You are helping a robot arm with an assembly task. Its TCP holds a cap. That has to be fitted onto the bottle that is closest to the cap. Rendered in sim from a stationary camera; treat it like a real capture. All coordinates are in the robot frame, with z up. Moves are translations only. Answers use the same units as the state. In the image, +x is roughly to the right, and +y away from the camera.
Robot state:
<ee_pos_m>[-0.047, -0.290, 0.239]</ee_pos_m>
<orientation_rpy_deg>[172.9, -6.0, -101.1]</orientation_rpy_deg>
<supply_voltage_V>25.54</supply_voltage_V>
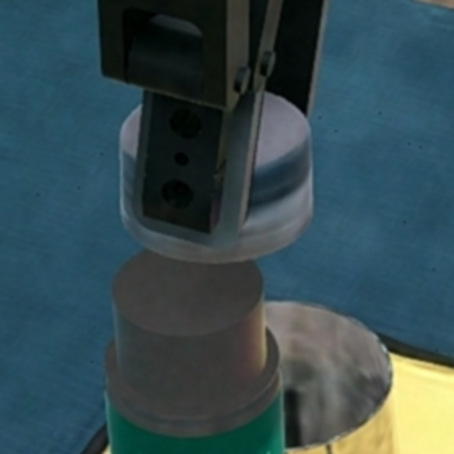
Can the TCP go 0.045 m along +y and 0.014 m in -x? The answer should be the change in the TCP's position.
[-0.014, 0.045, 0.000]

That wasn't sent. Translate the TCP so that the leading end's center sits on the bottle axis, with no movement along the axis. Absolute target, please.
[-0.053, -0.297, 0.239]
